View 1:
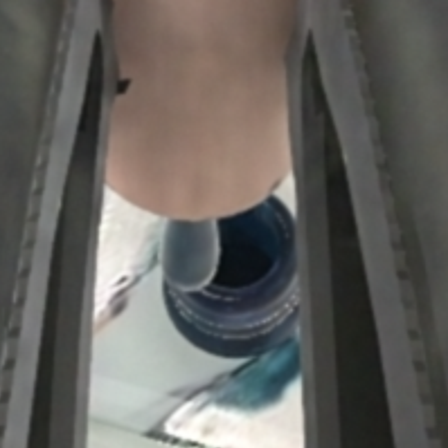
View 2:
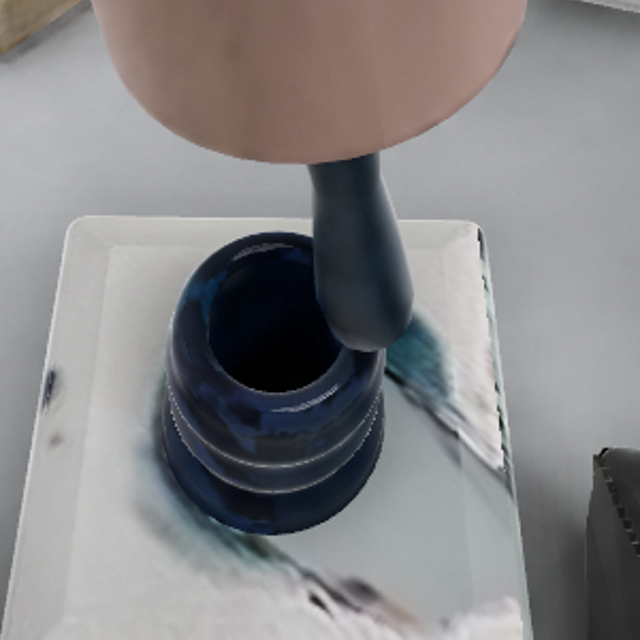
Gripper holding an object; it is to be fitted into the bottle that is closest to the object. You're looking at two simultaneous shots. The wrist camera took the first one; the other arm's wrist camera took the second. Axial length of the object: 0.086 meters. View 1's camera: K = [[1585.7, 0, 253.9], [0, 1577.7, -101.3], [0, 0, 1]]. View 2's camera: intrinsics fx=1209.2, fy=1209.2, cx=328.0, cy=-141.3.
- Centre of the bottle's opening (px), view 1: (234, 242)
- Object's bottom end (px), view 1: (188, 271)
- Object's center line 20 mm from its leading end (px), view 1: (192, 153)
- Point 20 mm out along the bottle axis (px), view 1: (228, 160)
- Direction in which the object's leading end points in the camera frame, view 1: [-0.05, 0.61, 0.79]
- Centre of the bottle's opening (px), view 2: (276, 317)
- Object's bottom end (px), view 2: (370, 320)
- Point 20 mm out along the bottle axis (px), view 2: (284, 96)
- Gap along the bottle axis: 5 mm
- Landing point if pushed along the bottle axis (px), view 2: (364, 361)
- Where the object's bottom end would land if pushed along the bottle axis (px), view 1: (190, 287)
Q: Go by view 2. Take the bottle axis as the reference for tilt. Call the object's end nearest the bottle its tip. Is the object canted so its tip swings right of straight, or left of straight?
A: Right
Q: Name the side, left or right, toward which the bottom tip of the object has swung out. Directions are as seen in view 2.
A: right
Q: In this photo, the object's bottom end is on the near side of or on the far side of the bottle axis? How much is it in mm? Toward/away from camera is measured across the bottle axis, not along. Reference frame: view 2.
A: 2 mm to the near side
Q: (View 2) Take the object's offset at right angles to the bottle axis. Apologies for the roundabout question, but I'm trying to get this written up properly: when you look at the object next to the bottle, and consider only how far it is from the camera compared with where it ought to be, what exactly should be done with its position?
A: Move it farther from the camera
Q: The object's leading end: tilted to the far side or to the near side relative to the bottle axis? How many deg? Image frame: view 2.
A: 0.3 degrees to the near side
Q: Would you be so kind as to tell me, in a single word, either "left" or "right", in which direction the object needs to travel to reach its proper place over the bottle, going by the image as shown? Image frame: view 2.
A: left
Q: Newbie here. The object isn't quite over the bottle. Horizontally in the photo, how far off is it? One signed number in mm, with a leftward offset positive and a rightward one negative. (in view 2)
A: -5 mm
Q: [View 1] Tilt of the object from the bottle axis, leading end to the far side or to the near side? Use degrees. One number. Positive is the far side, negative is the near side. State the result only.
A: -7.5
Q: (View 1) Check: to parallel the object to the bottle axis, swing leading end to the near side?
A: No
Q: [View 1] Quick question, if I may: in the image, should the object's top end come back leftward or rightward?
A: It should come back 4.3° leftward.
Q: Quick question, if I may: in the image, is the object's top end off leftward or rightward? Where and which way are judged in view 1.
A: It is off 4.3° rightward.
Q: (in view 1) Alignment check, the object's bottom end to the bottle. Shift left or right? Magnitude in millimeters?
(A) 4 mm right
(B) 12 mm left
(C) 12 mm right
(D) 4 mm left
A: A
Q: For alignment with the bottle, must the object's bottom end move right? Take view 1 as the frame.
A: Yes
